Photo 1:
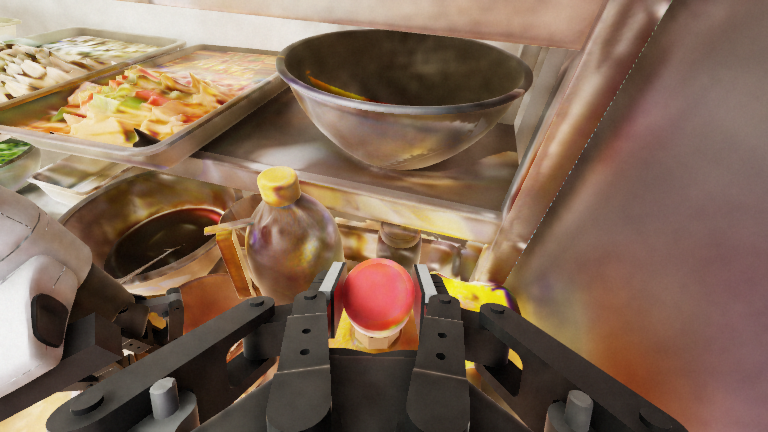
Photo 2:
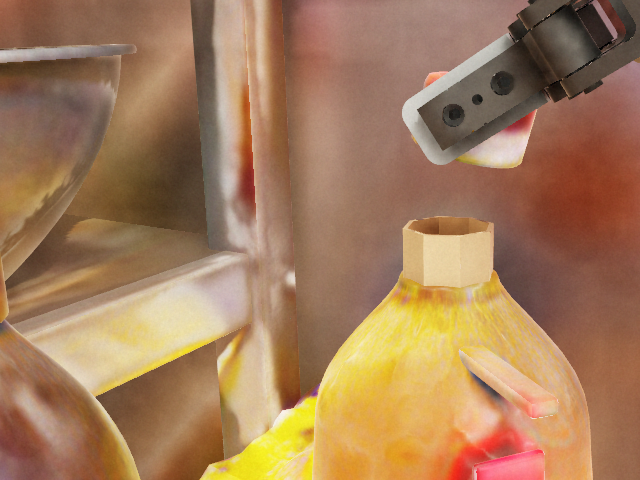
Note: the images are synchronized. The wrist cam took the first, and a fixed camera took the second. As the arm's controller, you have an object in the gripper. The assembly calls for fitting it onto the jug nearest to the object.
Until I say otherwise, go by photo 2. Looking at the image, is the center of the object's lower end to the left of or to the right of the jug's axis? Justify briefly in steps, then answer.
Leading end at [465, 151], jug at [448, 225]
Gap along the axis ≈ 24.5 mm
Pushed straight on, it lands at [464, 226]
Its miss has a component of 16.2 px to the right
Scale that way ≈ 3.09 px/mm
Offset = 16.2 / 3.09 = 5.2 mm
Answer: right
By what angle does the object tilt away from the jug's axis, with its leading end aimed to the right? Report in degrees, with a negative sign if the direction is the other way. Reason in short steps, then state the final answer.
Leading end at [465, 151]
10 mm back along its center line: [473, 121]
If it were straight, that would be at [465, 120]
The difference has a component of 8.1 px to the right
At about 3.22 px/mm, that's 8.1 / 3.22 = 2.5 mm
Its top leans asin(2.5 / 10) = 14° that way, so its leading end points to the left
Answer: -14
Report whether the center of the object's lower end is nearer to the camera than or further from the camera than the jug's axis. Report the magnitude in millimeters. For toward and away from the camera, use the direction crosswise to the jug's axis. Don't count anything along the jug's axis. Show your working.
Photo 2: leading end at [465, 151], jug at [448, 225]
Photo 1: leading end at [378, 302], jug at [377, 314]
Let g be the gap along the axis, d the offset away from photo 2's camera, and s the offset to the right in photo 2
s ≈ 5.2 mm
In photo 2 it looks 23.6 mm out along the axis: 0.97 g + 0.23 d = 23.6
In photo 1 it looks 0.3 mm across the axis (right is positive): 0.98 d + 0.21 s = 0.3
Solving: g = 24.5 mm, d = -0.8 mm
Answer: nearer, 0.8 mm
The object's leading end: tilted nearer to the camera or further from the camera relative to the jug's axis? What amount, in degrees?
further, 3 deg
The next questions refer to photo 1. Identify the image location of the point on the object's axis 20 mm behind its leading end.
[379, 292]
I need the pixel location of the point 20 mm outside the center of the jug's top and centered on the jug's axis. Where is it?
[378, 298]
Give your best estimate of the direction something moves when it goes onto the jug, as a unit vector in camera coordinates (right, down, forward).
[-0.04, 0.72, 0.70]
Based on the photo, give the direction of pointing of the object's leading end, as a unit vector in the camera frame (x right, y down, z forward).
[-0.02, 0.51, 0.86]
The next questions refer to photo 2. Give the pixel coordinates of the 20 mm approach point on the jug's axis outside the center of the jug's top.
[448, 165]
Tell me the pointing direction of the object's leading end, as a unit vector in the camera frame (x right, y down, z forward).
[-0.20, 0.92, 0.34]
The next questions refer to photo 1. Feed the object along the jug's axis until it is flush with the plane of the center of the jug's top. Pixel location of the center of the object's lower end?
[377, 323]
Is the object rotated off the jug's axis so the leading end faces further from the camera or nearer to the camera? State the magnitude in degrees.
further, 15 deg
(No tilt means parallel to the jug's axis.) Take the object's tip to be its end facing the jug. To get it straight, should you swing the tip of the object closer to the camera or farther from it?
closer
